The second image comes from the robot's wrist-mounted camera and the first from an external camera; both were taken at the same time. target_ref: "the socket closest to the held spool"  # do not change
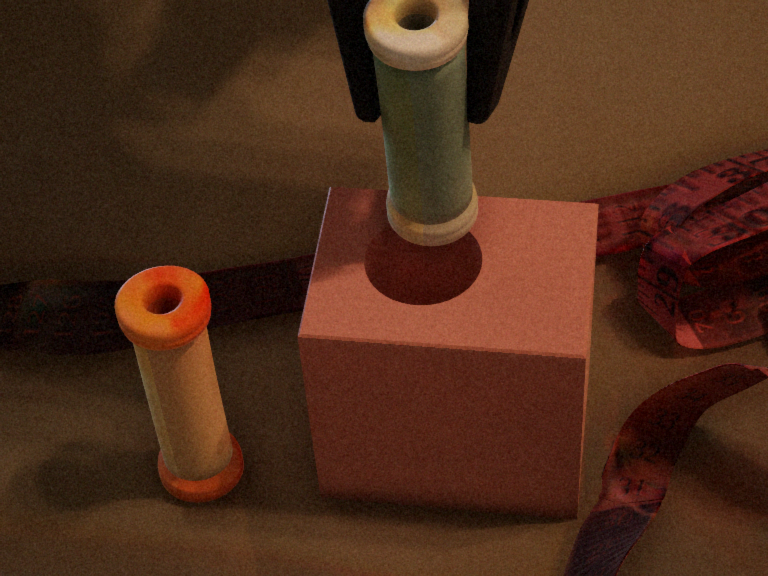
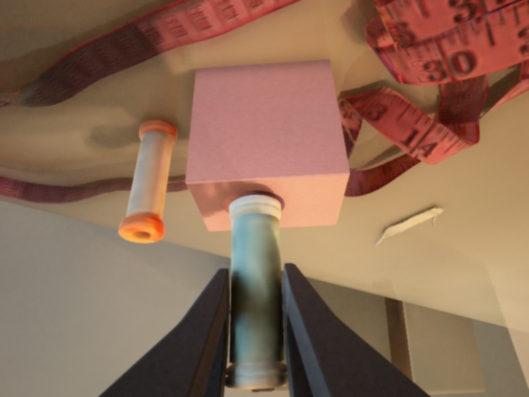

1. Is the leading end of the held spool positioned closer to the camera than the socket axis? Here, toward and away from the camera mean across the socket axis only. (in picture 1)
no

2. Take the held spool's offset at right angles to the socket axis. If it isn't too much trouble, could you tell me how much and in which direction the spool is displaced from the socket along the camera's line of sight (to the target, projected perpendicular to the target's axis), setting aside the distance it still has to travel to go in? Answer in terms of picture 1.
9 mm away from the camera
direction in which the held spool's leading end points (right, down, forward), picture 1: [0.07, 0.58, 0.81]
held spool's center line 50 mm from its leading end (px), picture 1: (417, 39)
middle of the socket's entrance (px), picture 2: (254, 206)
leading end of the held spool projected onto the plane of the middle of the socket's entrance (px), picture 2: (254, 194)
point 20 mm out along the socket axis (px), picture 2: (254, 256)
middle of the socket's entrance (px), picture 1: (423, 259)
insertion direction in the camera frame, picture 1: [0.05, 0.64, 0.76]
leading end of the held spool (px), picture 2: (254, 204)
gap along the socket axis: 4 mm
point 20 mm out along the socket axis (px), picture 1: (419, 190)
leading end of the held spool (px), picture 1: (432, 212)

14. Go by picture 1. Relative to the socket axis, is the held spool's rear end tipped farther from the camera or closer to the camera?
closer

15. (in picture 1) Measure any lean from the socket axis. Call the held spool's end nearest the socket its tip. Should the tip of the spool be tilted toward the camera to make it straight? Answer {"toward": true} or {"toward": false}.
{"toward": true}

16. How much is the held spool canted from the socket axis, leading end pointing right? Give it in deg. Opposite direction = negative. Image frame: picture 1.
1
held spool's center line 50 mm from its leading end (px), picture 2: (257, 360)
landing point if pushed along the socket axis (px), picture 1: (433, 226)
